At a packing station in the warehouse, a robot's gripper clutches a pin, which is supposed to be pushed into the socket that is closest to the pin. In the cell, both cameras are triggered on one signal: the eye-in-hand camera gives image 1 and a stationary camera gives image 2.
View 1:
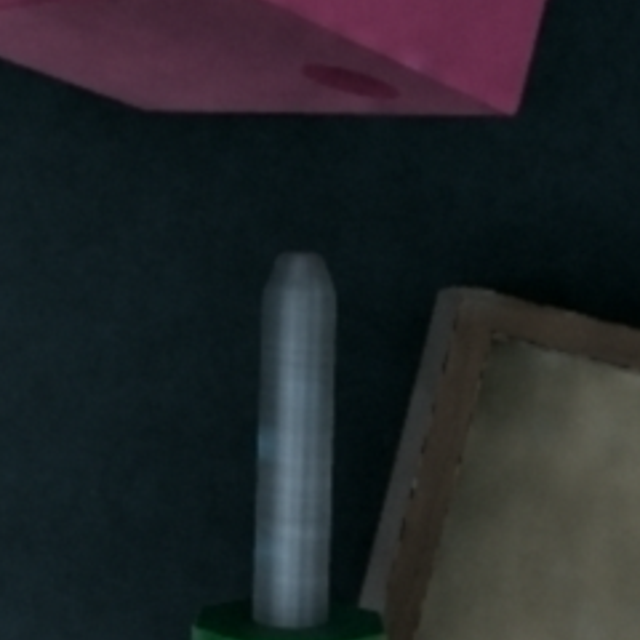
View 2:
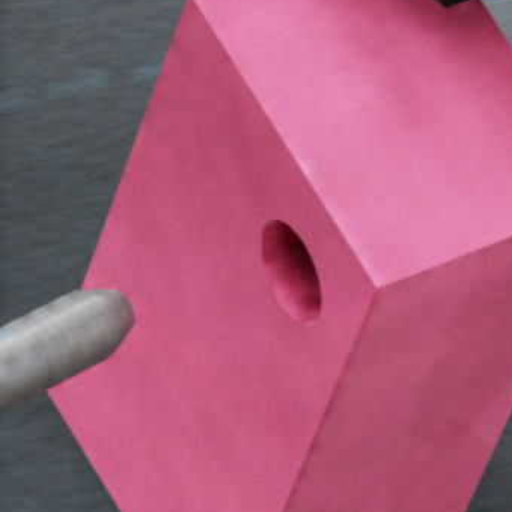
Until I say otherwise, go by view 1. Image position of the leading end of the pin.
[300, 253]
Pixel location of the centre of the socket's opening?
[349, 82]
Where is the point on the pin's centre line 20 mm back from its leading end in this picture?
[294, 461]
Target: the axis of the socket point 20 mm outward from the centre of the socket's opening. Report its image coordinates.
[298, 277]
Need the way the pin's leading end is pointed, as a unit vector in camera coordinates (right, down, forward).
[0.03, -1.00, 0.03]
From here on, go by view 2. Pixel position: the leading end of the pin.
[121, 309]
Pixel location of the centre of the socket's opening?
[291, 272]
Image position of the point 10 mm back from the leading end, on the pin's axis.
[41, 350]
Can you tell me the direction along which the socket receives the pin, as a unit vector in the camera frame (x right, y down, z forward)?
[0.80, -0.33, 0.50]
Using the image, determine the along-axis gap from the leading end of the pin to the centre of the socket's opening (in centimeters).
1.78
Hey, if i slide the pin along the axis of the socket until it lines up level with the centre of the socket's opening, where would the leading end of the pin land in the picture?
[285, 246]
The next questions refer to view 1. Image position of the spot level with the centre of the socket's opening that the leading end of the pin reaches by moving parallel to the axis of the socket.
[346, 75]
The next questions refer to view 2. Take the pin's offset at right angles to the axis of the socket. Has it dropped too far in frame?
No
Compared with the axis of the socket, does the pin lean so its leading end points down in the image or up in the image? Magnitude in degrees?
5 degrees up
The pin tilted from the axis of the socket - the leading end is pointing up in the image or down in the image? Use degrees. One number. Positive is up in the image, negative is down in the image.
5
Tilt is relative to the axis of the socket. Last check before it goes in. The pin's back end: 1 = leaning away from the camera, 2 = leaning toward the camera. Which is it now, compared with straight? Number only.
2
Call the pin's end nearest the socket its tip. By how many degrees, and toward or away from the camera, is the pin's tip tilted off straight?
12 degrees, away from the camera.
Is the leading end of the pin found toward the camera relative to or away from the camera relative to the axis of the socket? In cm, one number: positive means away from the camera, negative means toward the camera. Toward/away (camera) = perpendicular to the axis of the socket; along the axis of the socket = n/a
-0.08
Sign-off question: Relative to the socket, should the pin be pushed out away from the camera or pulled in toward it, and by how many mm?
Out away from the camera, 0.8 mm
